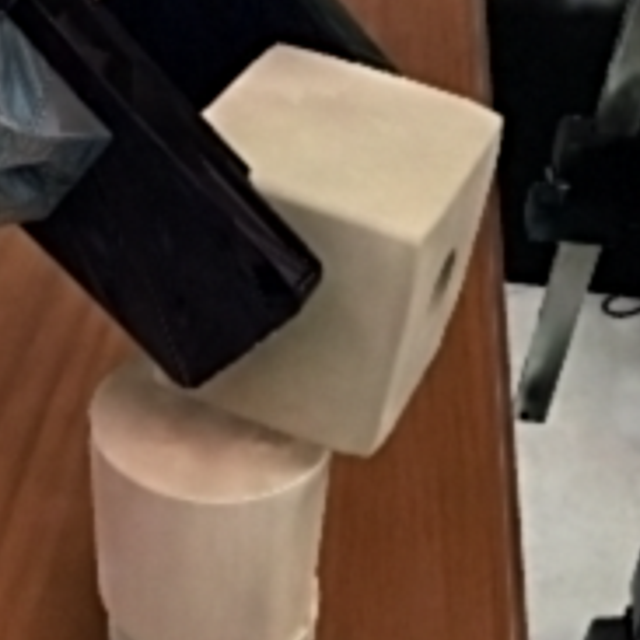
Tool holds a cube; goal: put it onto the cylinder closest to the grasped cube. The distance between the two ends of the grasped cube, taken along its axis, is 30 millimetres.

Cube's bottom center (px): (305, 357)
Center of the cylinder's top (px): (212, 414)
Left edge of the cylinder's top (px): (88, 402)
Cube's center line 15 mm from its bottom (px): (324, 251)
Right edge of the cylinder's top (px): (335, 426)
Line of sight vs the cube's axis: 52°
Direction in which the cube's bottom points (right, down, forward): [-0.11, 0.64, 0.76]
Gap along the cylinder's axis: 2.1 mm
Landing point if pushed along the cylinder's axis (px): (304, 371)
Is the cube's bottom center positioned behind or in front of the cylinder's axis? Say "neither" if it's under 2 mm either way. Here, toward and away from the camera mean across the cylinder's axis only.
Behind
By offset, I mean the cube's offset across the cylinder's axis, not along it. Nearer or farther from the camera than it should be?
farther
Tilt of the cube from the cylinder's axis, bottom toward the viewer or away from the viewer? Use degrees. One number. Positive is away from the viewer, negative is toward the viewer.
1
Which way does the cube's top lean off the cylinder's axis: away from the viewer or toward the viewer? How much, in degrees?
1° toward
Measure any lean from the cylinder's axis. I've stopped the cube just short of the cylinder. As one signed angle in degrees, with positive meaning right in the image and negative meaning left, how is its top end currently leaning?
2°
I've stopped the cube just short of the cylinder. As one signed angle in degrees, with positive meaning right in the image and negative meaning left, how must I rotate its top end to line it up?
-2°
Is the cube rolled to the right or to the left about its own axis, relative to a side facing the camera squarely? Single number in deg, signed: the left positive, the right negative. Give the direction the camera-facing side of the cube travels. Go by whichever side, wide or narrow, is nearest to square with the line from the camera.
16
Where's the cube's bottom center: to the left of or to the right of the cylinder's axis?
Right
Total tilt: 2°
